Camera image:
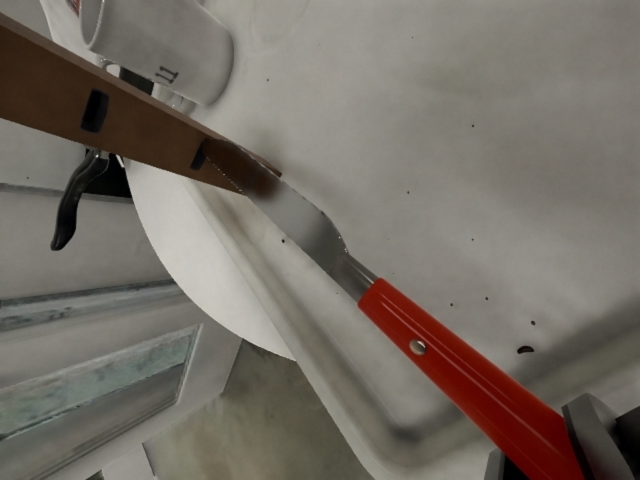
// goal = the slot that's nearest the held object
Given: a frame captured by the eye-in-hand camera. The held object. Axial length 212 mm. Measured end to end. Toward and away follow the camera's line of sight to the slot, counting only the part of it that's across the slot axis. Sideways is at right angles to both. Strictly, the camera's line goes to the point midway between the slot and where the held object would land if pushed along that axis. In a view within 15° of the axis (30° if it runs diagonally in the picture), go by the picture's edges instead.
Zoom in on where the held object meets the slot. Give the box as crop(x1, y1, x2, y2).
crop(170, 90, 270, 190)
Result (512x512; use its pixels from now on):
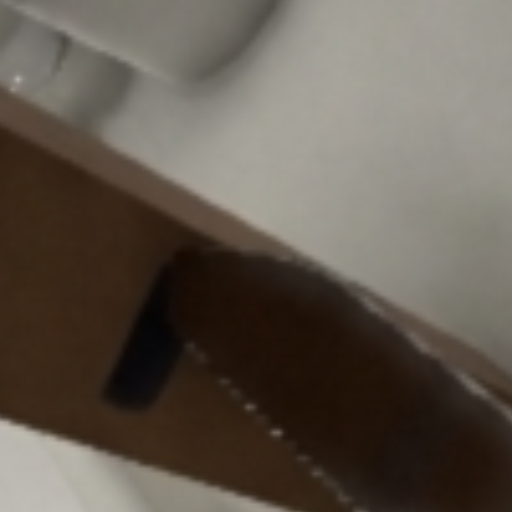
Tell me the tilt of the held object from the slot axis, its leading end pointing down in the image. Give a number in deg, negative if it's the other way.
2
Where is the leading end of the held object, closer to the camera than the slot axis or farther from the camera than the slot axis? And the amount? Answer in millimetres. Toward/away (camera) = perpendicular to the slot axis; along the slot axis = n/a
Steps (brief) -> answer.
Leading end at (176, 261), slot at (157, 341)
Gap along the axis ≈ 1.1 mm
Pushed straight in, it lands at (172, 258)
Its miss has a component of 51.6 px closer to the camera
Scale that way ≈ 8.92 px/mm
Offset = 51.6 / 8.92 = 5.8 mm
Answer: closer, 5.8 mm
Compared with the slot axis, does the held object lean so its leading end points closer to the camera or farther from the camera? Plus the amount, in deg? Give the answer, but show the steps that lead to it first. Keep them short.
If it were straight, the held object would be seen about 30° from end-on
It's seen about 30° from end-on
Its tail end leans 30 - 30 = 0°
Answer: 0°
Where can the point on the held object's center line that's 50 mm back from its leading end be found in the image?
(419, 472)
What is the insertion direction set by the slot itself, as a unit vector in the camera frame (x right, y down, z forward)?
[-0.67, -0.61, 0.43]
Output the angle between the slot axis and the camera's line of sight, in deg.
31°
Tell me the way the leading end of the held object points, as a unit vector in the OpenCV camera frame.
[-0.69, -0.59, 0.42]
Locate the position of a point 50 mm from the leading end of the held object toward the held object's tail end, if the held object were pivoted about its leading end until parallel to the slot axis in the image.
(406, 478)
